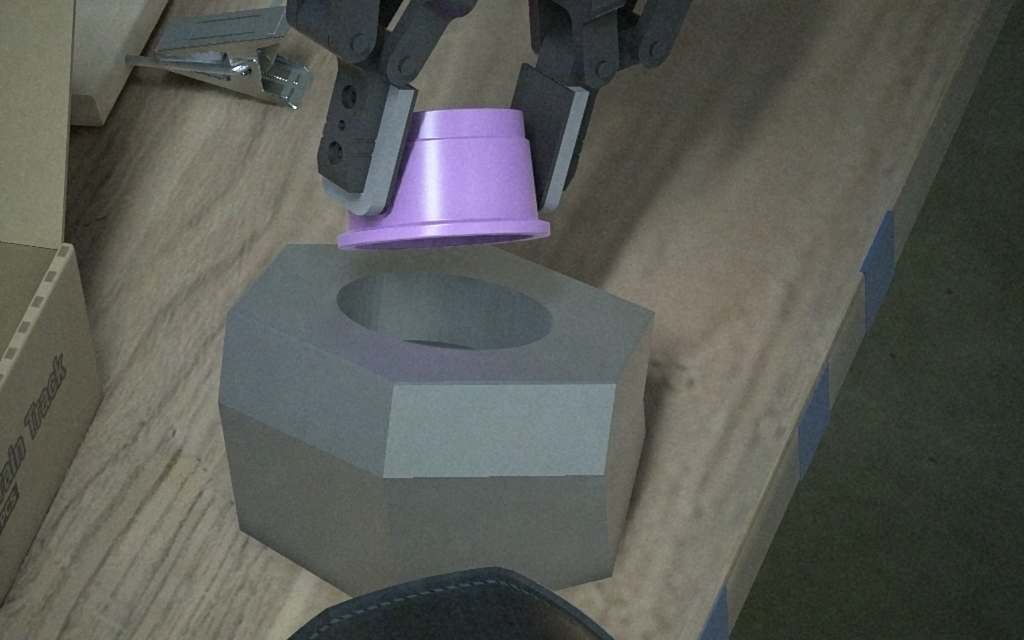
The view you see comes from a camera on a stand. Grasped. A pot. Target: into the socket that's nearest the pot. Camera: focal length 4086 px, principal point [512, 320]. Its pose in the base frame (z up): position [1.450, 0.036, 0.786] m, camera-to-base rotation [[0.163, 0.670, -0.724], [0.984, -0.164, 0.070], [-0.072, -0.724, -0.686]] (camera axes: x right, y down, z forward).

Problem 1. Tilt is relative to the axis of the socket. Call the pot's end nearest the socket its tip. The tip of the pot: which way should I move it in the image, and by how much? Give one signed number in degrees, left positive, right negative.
11°
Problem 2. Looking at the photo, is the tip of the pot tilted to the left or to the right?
To the right.
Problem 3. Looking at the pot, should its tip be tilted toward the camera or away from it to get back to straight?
away
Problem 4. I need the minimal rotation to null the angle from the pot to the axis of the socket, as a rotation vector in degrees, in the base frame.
[-5, 22, -8]
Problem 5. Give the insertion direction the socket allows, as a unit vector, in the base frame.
[0.36, -0.25, -0.90]
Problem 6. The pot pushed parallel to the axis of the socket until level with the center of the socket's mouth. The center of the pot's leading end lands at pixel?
[436, 306]
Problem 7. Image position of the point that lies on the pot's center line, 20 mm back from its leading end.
[439, 169]
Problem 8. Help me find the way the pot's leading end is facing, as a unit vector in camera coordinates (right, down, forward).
[0.06, 1.00, -0.03]
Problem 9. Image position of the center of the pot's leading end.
[444, 242]
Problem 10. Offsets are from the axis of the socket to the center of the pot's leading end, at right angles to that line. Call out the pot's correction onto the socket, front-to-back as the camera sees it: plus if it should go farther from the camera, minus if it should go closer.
-2 mm
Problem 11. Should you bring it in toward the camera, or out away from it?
In toward the camera
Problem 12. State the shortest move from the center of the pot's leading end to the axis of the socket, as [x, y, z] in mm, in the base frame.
[2.7, 2.1, 0.5]
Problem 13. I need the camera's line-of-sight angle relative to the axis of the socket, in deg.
70
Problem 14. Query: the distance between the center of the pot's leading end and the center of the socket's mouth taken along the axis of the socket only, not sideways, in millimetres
19
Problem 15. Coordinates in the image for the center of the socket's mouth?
[445, 310]
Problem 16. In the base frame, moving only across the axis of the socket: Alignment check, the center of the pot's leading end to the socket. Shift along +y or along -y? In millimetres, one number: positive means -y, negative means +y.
-2
